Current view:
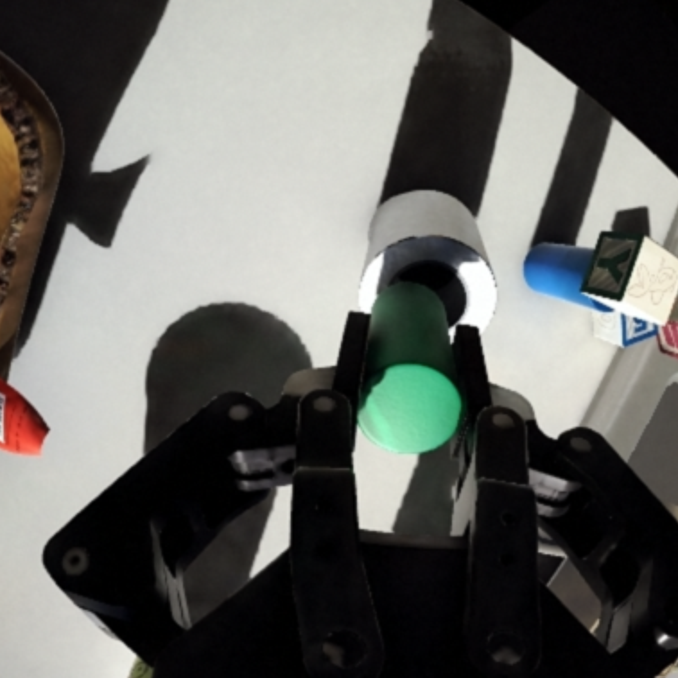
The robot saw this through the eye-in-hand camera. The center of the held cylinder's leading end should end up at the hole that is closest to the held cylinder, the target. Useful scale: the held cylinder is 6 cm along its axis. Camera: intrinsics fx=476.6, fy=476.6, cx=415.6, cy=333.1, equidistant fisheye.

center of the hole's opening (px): (428, 300)
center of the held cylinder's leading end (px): (407, 318)
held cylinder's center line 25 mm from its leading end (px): (407, 348)
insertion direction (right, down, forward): [0.00, -0.55, 0.84]
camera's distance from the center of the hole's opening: 18.1 cm
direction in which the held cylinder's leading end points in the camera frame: [-0.02, -0.41, 0.91]
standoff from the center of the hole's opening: 5.7 mm
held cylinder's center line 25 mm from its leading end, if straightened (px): (406, 358)
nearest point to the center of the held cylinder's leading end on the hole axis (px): (428, 308)
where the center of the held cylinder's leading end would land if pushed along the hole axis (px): (407, 311)
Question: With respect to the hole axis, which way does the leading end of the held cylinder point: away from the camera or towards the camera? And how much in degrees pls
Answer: 9 degrees away
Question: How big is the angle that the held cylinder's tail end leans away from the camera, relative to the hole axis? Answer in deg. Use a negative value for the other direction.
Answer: -9
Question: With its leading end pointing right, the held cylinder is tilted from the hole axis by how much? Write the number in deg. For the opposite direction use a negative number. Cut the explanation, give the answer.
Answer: -1
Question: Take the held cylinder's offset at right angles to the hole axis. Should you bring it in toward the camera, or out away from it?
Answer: In toward the camera
